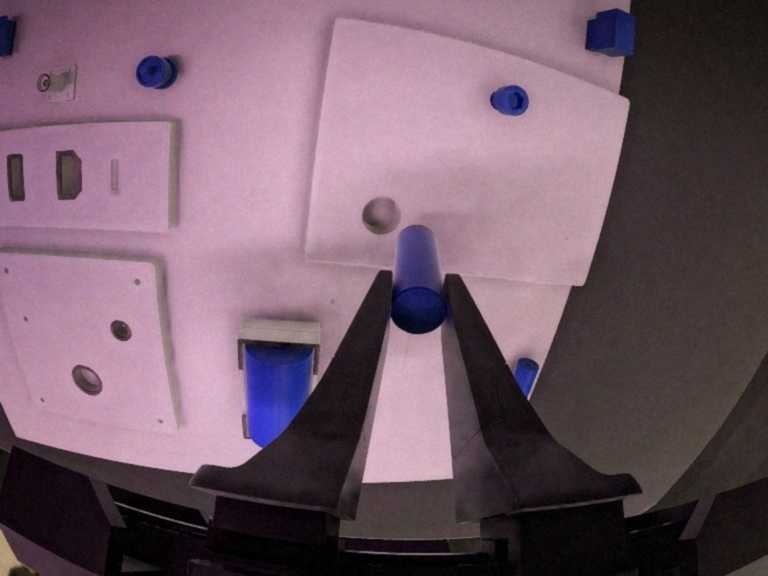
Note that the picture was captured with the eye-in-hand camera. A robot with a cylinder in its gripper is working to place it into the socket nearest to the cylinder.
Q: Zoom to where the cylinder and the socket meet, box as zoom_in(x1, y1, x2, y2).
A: zoom_in(310, 140, 510, 340)
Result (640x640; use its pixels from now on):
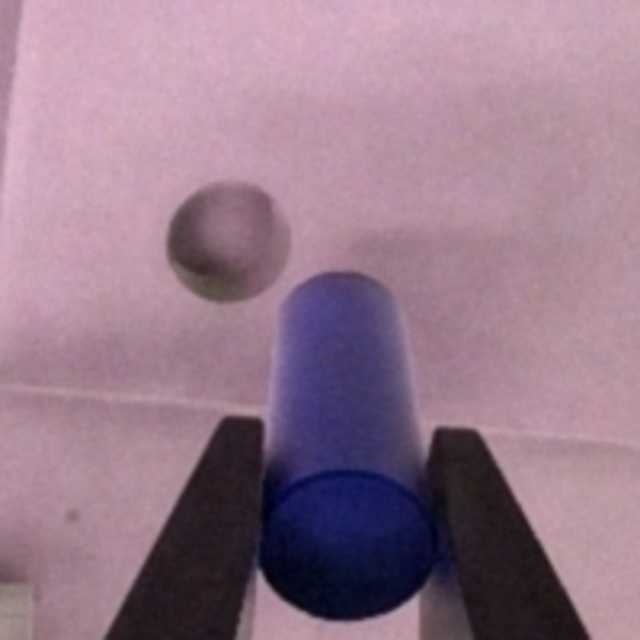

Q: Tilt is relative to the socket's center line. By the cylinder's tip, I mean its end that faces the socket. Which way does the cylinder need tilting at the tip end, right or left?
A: Left

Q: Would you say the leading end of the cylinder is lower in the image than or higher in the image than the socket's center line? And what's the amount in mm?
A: lower, 6.6 mm

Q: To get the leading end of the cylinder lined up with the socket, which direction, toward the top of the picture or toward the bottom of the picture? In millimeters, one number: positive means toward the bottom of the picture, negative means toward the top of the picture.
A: -6.6

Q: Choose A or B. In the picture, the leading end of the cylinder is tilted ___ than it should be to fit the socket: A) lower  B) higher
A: B

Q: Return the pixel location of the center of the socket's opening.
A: [229, 243]

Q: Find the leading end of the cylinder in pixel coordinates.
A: [341, 331]

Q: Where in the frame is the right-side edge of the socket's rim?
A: [291, 240]

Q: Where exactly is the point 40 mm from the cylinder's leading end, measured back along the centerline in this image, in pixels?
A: [343, 493]

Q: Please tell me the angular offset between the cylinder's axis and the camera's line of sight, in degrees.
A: 23°

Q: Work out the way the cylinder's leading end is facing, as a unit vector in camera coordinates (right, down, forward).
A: [0.07, -0.49, 0.87]

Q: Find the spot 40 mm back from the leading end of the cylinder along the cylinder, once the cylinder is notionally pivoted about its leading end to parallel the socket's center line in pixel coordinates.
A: [437, 461]

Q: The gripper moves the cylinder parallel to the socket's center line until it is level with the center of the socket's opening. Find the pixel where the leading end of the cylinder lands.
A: [307, 286]
